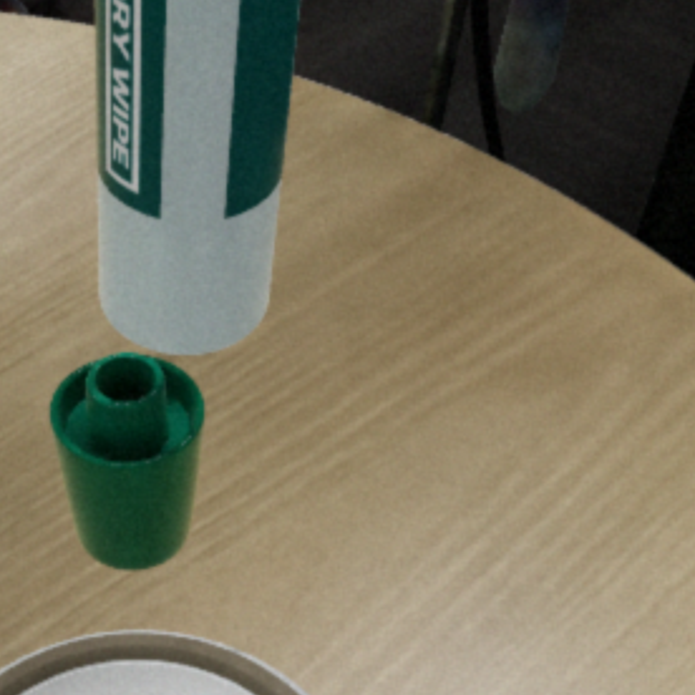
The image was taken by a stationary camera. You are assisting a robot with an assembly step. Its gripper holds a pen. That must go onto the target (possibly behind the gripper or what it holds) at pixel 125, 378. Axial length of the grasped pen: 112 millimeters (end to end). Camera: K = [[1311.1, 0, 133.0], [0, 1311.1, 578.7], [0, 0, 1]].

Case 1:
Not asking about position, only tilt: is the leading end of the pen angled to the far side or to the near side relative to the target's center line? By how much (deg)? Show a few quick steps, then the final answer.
Leading end at [183, 296]
30 mm back along its center line: [194, 47]
If it were straight, that would be at [182, 41]
The difference has a component of 5.4 px to the near side
At about 6.52 px/mm, that's 5.4 / 6.52 = 0.8 mm
Its upper end leans asin(0.8 / 30) = 2° that way, so its leading end points to the far side
So: 2° to the far side
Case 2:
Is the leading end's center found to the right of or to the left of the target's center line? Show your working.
Leading end at [183, 296], target at [125, 378]
Gap along the axis ≈ 14.4 mm
Pushed straight on, it lands at [184, 389]
Its miss has a component of 58.6 px right
Scale that way ≈ 8.54 px/mm
Offset = 58.6 / 8.54 = 6.9 mm
So: right
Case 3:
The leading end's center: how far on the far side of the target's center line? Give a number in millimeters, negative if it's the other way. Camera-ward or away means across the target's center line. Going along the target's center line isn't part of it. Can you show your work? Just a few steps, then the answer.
Leading end at [183, 296], target at [125, 378]
Gap along the axis ≈ 14.4 mm
Pushed straight on, it lands at [184, 389]
Its miss has a component of 13.4 px to the near side
Scale that way ≈ 6.22 px/mm
Offset = 13.4 / 6.22 = 2.2 mm
So: -2.2
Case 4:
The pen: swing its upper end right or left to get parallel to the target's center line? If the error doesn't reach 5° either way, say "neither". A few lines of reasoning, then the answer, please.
Leading end at [183, 296]
30 mm back along its center line: [194, 47]
If it were straight, that would be at [182, 41]
The difference has a component of 12.1 px right
At about 11.27 px/mm, that's 12.1 / 11.27 = 1.1 mm
Its upper end leans asin(1.1 / 30) = 2° that way, so its leading end points left
So: neither
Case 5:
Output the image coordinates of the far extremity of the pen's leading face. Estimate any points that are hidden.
[180, 238]
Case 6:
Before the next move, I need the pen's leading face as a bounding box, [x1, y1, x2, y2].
[99, 238, 268, 358]
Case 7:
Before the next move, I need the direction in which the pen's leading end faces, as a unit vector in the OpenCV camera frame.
[0.00, 0.56, 0.83]
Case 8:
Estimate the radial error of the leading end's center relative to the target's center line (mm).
7.2
